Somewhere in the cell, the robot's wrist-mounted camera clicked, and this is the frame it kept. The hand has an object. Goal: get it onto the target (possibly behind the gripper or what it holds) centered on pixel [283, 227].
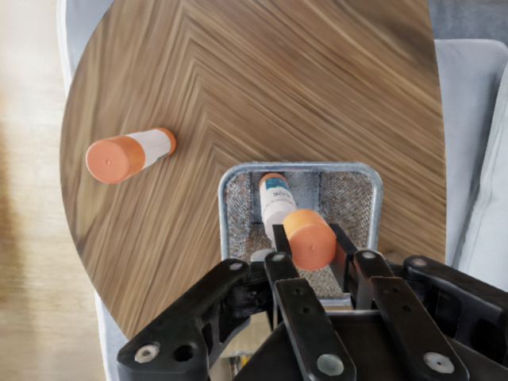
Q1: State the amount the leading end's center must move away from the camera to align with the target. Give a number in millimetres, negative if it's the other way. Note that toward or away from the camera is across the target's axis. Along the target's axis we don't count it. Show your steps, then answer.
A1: Leading end at (303, 230), target at (283, 227)
Gap along the axis ≈ 15.0 mm
Pushed straight on, it lands at (299, 221)
Its miss has a component of 1.6 px towards the camera
Scale that way ≈ 1.4 px/mm
Offset = 1.6 / 1.4 = 1.1 mm
=> 1.1
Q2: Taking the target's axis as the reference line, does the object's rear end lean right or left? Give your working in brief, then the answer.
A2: Leading end at (303, 230)
20 mm back along its center line: (310, 244)
If it were straight, that would be at (309, 246)
The difference has a component of 1.6 px right
At about 1.9 px/mm, that's 1.6 / 1.9 = 0.8 mm
Its rear end leans asin(0.8 / 20) = 2° that way, so its leading end points left
=> right
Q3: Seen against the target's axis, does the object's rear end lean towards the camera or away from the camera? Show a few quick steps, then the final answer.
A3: If it were straight, the object would be seen about 27° from end-on
It's seen about 24° from end-on
Its rear end leans 27 - 24 = 3° towards the camera, so its leading end points away from the camera
=> towards
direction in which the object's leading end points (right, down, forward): [-0.02, -0.22, 0.98]
